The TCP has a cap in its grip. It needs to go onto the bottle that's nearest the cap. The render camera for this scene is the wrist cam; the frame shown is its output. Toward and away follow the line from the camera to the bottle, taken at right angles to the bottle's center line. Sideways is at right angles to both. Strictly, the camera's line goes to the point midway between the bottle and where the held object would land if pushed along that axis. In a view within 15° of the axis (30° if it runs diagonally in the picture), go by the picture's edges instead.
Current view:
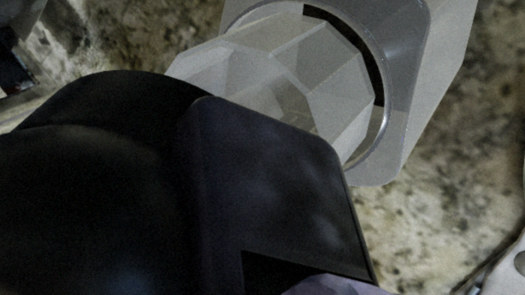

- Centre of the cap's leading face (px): [158, 199]
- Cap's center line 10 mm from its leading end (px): [131, 241]
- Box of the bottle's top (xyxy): [152, 42, 327, 227]
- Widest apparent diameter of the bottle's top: 198 px
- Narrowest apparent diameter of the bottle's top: 161 px
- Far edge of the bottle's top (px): [174, 182]
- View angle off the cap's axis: 47 degrees
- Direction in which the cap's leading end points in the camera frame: [0.34, -0.49, 0.80]
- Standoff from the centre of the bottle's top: 29.8 mm
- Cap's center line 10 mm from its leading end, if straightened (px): [119, 229]
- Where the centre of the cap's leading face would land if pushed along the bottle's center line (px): [242, 135]
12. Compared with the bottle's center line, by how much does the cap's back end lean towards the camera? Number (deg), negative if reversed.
1
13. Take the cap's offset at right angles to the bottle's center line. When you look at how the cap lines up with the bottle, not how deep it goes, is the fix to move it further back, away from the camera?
Yes
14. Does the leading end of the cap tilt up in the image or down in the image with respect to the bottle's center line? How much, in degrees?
14 degrees up
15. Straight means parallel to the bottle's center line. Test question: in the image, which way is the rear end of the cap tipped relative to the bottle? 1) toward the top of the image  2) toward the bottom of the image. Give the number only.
2
